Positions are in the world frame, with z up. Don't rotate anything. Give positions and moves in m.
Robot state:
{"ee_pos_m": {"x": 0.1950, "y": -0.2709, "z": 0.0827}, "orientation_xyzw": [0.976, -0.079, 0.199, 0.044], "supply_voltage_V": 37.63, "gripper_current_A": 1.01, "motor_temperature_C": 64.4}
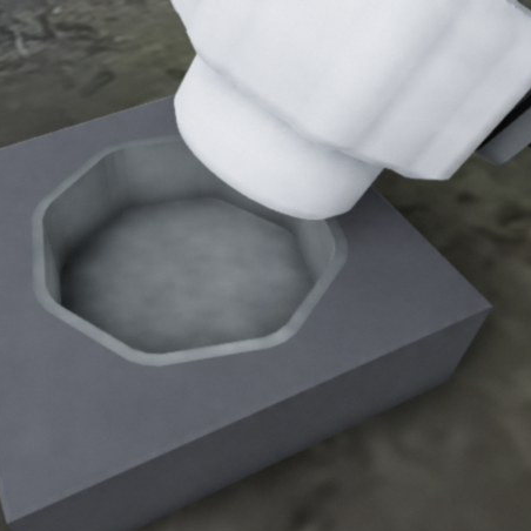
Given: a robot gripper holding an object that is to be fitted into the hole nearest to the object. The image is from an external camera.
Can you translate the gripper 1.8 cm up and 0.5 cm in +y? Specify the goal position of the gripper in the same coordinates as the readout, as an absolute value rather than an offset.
{"x": 0.1950, "y": -0.2659, "z": 0.1007}

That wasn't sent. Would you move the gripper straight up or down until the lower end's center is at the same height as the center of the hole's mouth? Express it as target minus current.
{"x": 0.0000, "y": 0.0000, "z": -0.0193}
